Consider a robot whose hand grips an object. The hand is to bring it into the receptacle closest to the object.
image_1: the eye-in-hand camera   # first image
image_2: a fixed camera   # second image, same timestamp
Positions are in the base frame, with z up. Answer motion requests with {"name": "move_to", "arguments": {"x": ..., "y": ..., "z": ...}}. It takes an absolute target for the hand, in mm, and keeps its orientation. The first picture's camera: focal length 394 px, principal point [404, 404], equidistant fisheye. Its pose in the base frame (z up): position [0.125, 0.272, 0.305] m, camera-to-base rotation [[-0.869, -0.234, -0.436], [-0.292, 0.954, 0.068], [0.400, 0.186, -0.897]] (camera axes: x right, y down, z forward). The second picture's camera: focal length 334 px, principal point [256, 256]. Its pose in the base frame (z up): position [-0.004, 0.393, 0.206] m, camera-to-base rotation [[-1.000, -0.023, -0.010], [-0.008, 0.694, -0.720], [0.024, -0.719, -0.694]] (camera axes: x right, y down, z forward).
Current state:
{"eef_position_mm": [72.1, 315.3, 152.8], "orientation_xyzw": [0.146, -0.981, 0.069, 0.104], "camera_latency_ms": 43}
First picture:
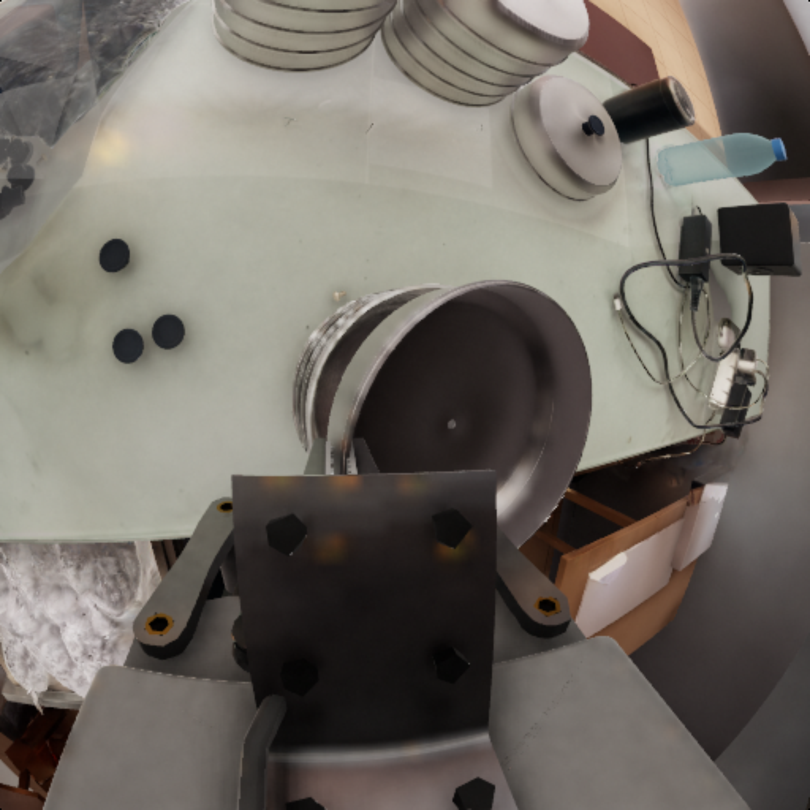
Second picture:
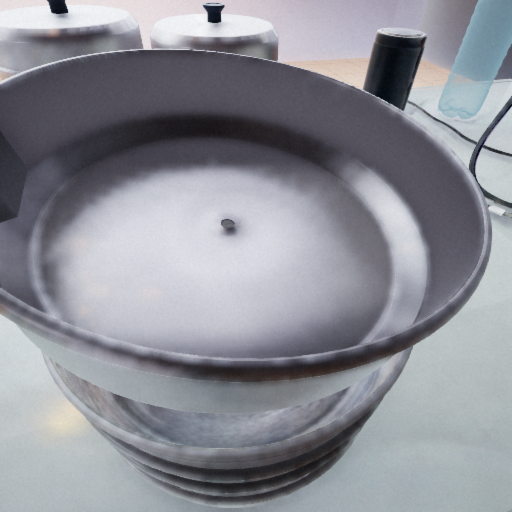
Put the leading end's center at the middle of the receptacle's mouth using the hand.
{"name": "move_to", "arguments": {"x": 70.0, "y": 314.7, "z": 134.4}}

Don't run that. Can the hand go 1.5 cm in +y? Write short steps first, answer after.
Now at [72.1, 315.3, 152.8]
Move by [0.0, 15.0, 0.0]
x: 72.1 + 0.0 = 72.1
y: 315.3 + 15.0 = 330.3
z: 152.8 + 0.0 = 152.8
So: {"name": "move_to", "arguments": {"x": 72.1, "y": 330.3, "z": 152.8}}
